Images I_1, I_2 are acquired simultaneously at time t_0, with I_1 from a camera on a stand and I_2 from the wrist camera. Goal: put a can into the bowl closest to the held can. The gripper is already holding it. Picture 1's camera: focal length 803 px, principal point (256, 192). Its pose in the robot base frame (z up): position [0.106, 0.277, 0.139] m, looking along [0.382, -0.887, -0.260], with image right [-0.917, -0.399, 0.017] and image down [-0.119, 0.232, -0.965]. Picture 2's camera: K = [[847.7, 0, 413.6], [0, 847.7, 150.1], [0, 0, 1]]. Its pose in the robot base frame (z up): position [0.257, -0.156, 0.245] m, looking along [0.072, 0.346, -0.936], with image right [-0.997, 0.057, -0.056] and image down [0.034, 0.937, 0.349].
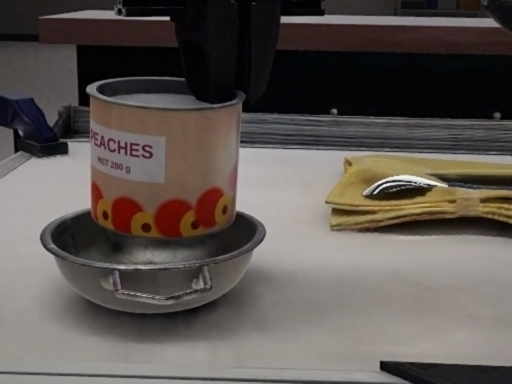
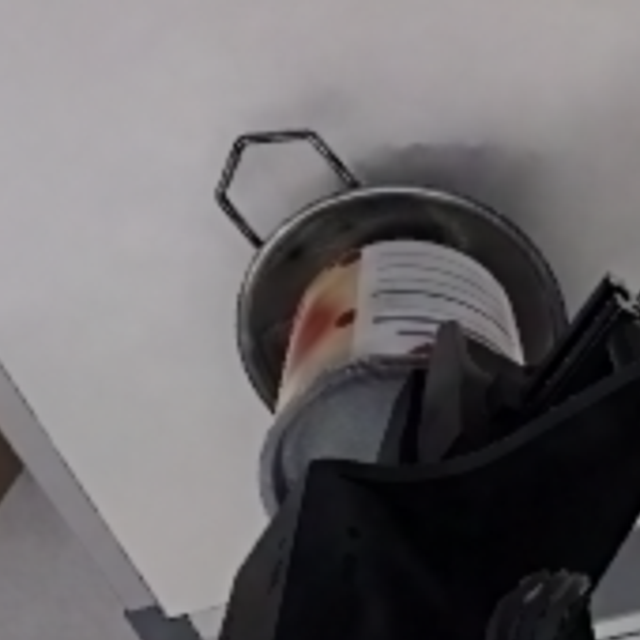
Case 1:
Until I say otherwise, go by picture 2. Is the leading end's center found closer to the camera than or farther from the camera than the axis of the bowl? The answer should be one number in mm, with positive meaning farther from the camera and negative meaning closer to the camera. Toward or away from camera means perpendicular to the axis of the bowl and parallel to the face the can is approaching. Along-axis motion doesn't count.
-5.2
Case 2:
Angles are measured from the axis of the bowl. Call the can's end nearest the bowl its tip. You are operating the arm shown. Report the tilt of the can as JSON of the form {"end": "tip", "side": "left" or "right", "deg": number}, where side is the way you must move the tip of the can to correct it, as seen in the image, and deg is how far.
{"end": "tip", "side": "right", "deg": 4}
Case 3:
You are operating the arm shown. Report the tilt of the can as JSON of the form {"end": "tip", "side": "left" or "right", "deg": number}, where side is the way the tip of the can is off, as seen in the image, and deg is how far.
{"end": "tip", "side": "left", "deg": 4}
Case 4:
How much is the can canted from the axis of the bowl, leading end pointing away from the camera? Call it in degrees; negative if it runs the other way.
-1
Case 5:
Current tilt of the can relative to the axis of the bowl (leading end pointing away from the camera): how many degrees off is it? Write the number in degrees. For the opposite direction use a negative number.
-1
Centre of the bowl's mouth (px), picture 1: (154, 229)
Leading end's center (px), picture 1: (164, 213)
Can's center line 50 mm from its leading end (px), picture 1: (167, 103)
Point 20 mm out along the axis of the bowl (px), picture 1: (154, 185)
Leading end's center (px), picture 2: (404, 337)
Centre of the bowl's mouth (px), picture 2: (400, 339)
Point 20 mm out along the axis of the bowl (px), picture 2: (395, 380)
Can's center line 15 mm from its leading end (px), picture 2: (404, 369)
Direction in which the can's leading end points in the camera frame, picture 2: [-0.01, -0.38, 0.93]
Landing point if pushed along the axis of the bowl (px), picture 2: (406, 325)
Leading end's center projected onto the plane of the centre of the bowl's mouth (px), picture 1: (164, 227)
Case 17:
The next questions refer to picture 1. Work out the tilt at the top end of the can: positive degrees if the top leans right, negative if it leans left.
+2°
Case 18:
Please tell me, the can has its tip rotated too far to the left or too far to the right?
Too far to the left.
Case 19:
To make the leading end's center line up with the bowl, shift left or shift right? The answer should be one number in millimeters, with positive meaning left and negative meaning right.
4.1
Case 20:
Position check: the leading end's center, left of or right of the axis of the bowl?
Right
